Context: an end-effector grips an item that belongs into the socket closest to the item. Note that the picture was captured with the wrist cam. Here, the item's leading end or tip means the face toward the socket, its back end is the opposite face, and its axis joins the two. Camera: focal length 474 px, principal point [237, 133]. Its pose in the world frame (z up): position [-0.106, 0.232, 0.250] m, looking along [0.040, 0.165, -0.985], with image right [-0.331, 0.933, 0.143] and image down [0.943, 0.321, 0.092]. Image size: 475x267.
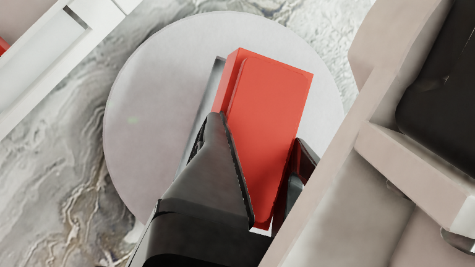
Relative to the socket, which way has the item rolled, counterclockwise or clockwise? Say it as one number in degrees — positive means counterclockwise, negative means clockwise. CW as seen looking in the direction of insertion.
1
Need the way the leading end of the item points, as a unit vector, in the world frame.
[0.11, -0.07, -0.99]
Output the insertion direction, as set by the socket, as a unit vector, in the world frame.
[0.00, 0.00, -1.00]
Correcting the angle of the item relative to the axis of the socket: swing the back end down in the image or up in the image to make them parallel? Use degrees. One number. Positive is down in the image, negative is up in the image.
5
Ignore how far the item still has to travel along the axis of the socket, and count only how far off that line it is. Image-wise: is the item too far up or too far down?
Too far up
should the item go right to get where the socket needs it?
no
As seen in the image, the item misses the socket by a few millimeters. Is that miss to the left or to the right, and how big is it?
To the right, 2 mm
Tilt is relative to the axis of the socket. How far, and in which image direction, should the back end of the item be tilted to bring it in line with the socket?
6° to the left
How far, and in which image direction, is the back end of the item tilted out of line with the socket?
6° to the right
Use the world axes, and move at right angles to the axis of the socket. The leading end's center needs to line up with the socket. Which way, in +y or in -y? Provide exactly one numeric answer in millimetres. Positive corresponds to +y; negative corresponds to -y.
-1
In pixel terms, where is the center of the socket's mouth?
[228, 135]
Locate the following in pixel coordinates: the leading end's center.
[241, 139]
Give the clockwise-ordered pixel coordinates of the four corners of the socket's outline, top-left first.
[216, 55], [286, 81], [240, 212], [169, 190]
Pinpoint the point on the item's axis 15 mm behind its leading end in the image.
[251, 139]
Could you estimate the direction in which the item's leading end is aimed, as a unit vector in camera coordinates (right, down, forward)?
[-0.24, -0.01, 0.97]
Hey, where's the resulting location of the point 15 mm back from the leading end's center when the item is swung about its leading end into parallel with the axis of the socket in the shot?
[247, 143]
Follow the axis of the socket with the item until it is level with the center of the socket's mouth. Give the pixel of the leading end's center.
[231, 132]
